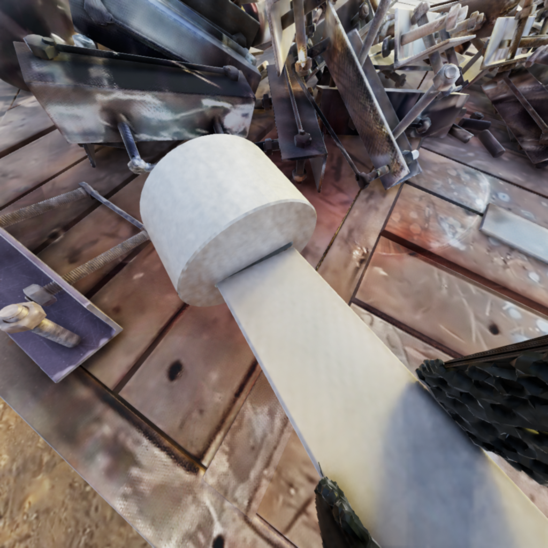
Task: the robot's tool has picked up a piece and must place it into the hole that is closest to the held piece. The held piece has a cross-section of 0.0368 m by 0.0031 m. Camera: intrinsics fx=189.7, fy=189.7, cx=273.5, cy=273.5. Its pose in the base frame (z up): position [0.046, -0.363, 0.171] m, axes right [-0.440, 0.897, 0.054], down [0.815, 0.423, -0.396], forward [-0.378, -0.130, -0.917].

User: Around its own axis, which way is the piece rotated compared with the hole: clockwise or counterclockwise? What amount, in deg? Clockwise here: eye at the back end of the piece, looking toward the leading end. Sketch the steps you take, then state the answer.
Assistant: Across its leading end, its midline runs from (217, 284) to (293, 248)
Matched to the hole, that would run from (218, 286) to (293, 245)
So it's rolled about 5° clockwise
Answer: 5° clockwise
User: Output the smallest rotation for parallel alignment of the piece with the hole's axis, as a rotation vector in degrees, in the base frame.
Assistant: [-10, 6, 1]
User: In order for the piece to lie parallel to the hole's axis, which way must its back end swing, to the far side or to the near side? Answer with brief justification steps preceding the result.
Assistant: If it were straight, the piece would be seen about 67° from end-on
It's seen about 56° from end-on
Its back end leans 67 - 56 = 11° to the near side, so its leading end points to the far side
Answer: Far side
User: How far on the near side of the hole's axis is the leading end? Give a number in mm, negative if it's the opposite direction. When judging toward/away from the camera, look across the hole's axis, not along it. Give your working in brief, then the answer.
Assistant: Leading end at (257, 265), hole at (256, 263)
Gap along the axis ≈ 1.2 mm
Pushed straight in, it lands at (256, 262)
Its miss has a component of 0.6 px to the near side
Scale that way ≈ 0.94 px/mm
Offset = 0.6 / 0.94 = 0.6 mm
Answer: 0.6
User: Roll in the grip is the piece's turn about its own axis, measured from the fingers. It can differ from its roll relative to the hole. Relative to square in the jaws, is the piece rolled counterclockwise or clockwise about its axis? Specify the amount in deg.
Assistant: 1° counterclockwise
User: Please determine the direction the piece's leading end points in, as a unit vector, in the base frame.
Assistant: [-0.51, -0.84, -0.19]
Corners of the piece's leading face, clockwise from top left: (216, 282), (293, 245), (292, 250), (217, 286)
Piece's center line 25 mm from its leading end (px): (292, 312)
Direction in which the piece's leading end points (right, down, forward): [-0.54, -0.69, 0.48]
